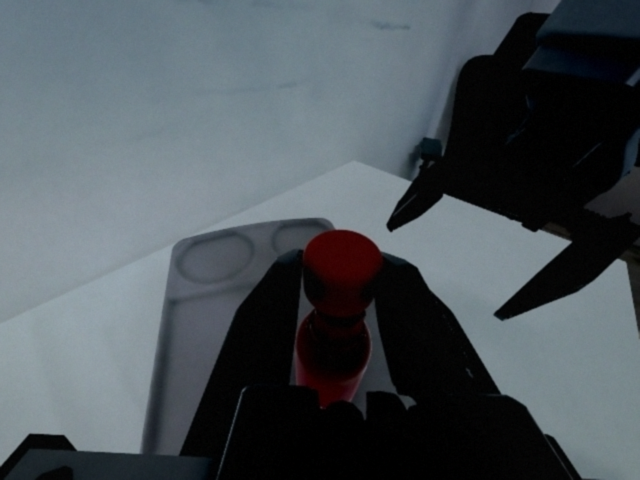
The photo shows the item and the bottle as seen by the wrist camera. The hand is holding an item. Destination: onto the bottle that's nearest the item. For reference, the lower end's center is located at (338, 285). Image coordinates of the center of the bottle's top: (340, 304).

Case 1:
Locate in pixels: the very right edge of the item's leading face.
(374, 292)
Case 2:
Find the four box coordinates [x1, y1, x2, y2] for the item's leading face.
[303, 259, 374, 317]
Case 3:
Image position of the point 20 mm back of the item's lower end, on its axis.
(343, 252)
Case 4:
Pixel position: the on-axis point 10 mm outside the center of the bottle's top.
(343, 291)
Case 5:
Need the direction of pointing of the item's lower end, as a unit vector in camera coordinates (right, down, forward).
[-0.04, 0.75, 0.66]
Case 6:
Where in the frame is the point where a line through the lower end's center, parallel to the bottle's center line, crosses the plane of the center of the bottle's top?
(335, 306)
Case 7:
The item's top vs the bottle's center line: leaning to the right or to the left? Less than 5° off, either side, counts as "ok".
ok
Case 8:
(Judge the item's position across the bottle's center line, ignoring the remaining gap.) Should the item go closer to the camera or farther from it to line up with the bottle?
Farther
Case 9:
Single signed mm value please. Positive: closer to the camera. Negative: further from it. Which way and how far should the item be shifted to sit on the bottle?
-2.1
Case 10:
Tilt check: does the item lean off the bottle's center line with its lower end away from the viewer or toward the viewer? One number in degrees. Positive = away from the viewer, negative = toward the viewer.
1.1
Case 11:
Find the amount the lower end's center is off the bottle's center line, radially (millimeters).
3.1 mm
